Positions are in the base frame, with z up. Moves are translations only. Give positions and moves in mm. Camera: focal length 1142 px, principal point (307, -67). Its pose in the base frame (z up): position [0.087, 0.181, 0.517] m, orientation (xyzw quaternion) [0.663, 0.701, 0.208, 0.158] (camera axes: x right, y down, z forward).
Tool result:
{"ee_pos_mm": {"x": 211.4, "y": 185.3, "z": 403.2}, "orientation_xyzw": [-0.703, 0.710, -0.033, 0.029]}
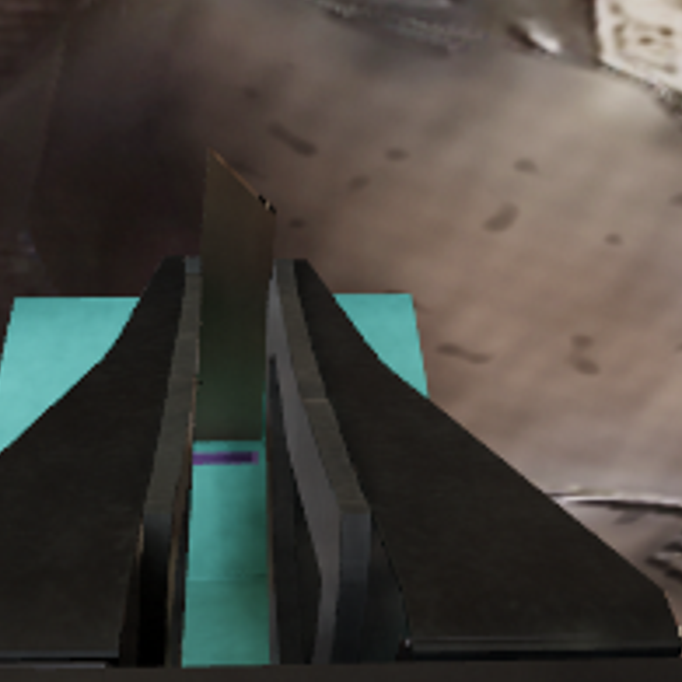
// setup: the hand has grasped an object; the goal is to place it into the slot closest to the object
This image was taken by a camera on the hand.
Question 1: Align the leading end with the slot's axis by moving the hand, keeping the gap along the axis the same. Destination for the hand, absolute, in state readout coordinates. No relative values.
{"x": 211.4, "y": 183.5, "z": 405.8}

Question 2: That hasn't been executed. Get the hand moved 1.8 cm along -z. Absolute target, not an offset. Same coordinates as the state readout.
{"x": 211.4, "y": 185.3, "z": 385.2}

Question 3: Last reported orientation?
[-0.703, 0.710, -0.033, 0.029]
